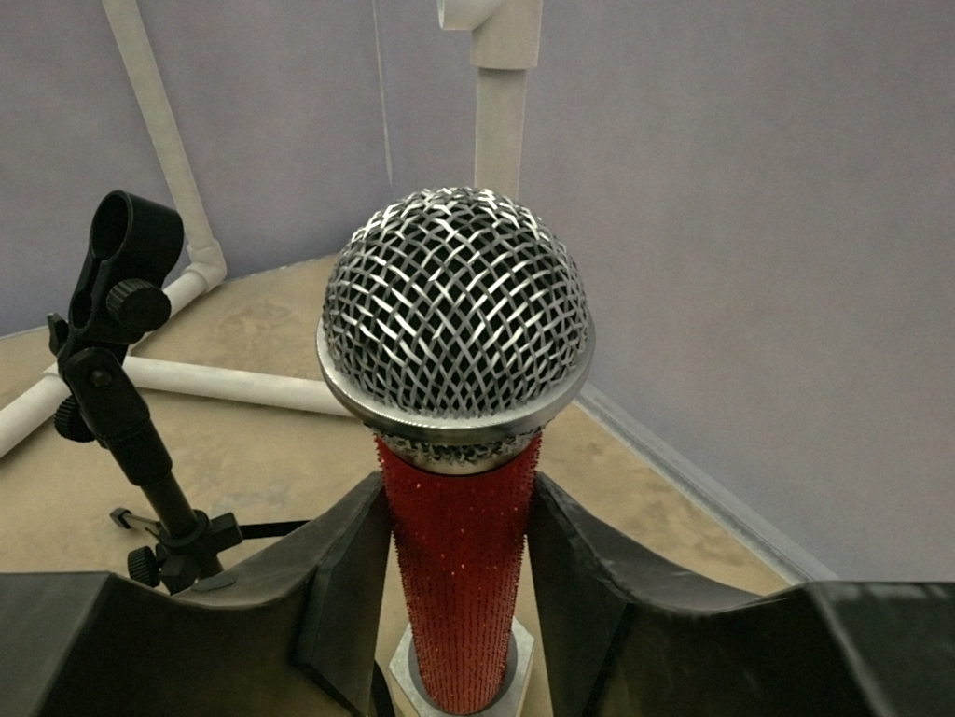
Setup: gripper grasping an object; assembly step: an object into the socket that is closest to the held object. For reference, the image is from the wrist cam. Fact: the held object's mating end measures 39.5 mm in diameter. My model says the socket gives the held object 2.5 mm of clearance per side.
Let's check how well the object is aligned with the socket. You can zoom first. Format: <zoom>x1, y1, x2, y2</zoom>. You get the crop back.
<zoom>290, 397, 610, 717</zoom>
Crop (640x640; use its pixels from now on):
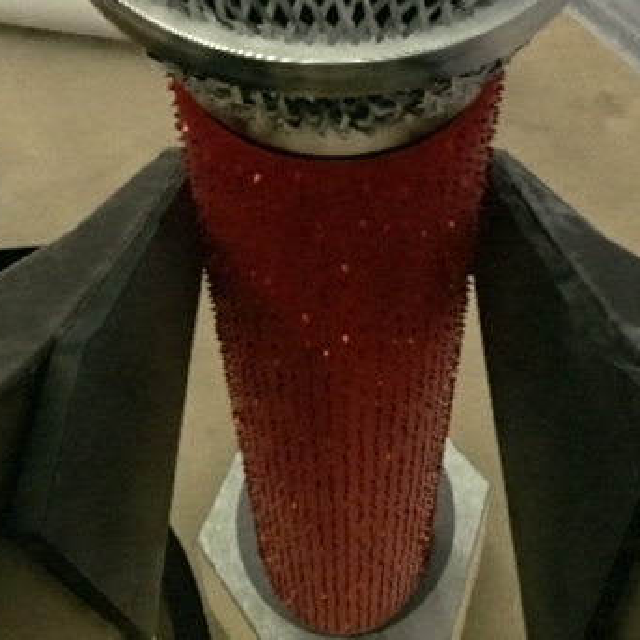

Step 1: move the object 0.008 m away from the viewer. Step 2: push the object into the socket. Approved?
Not yet. Swing the object's top 6 degrees away from the viewer, pivoting on its leading end. Then make that move, and push it straight in.

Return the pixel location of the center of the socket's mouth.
[346, 511]

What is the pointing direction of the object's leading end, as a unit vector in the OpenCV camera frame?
[-0.02, 0.73, 0.69]

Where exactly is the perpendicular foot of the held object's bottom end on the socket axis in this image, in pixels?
[345, 505]

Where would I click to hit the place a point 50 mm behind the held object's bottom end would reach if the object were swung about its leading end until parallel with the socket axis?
[340, 433]

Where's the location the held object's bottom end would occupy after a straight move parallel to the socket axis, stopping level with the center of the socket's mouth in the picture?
[344, 545]
